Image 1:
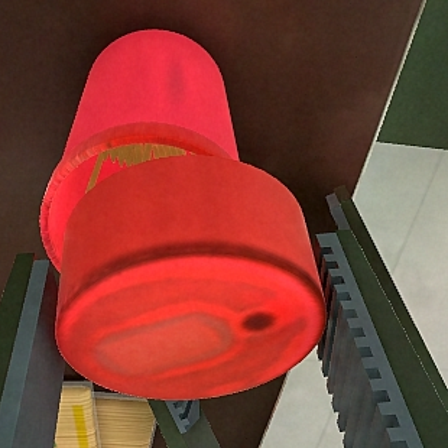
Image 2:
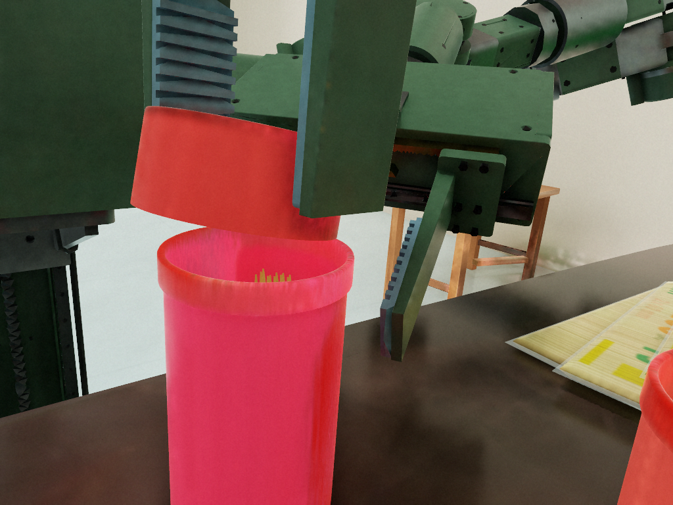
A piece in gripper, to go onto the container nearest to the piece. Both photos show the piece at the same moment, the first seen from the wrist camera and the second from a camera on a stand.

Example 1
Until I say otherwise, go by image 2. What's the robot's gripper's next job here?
Swing the piece's back end 8 degrees left and 9 degrees closer to the camera, pivoting on its leading end. Move the piece 5.2 mm right and 6.3 mm closer to the camera. Then slide it straight on.
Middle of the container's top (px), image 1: (149, 233)
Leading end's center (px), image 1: (186, 246)
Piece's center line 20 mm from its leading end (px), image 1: (192, 326)
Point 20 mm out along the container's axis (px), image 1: (145, 294)
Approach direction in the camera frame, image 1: [-0.05, -0.55, 0.84]
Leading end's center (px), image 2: (238, 218)
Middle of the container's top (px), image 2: (258, 248)
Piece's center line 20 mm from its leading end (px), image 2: (251, 139)
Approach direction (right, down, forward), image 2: [-0.07, 0.95, 0.31]
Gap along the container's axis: 5.9 mm
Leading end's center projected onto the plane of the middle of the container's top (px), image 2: (237, 240)
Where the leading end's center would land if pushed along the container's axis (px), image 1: (185, 230)

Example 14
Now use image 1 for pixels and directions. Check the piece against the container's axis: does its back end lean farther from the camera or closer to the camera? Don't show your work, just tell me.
Farther

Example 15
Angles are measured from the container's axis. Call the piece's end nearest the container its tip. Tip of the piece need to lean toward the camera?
No
